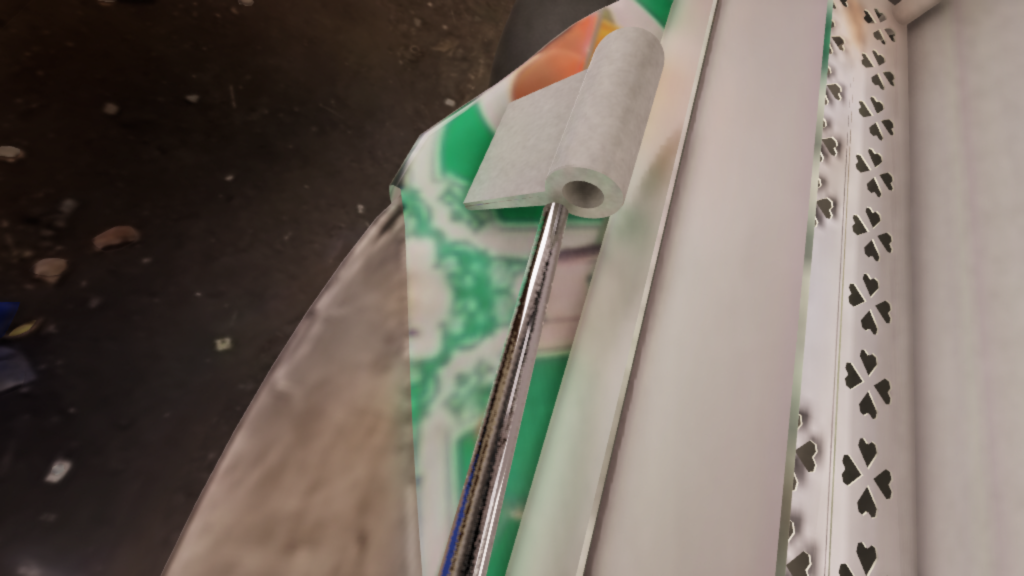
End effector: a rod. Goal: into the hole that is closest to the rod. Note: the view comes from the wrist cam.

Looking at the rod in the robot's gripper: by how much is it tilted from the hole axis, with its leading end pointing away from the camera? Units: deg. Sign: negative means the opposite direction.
13.8

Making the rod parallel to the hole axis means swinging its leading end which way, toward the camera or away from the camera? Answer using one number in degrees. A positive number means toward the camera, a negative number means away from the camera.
13.8

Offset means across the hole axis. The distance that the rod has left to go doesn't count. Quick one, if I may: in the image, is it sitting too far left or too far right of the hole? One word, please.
left

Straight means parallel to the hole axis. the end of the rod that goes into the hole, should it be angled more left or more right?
right

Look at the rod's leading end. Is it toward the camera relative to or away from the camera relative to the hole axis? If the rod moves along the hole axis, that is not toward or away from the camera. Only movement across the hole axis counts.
Away

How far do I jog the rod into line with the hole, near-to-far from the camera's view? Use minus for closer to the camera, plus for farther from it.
-8 mm
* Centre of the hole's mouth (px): (582, 195)
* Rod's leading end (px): (555, 212)
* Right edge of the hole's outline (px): (603, 201)
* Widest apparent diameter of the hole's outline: 43 px
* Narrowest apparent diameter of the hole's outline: 26 px
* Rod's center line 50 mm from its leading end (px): (512, 379)
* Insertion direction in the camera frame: [0.34, -0.90, 0.27]
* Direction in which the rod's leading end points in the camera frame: [0.25, -0.83, 0.50]
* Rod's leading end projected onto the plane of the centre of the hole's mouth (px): (558, 205)
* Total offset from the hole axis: 10 mm
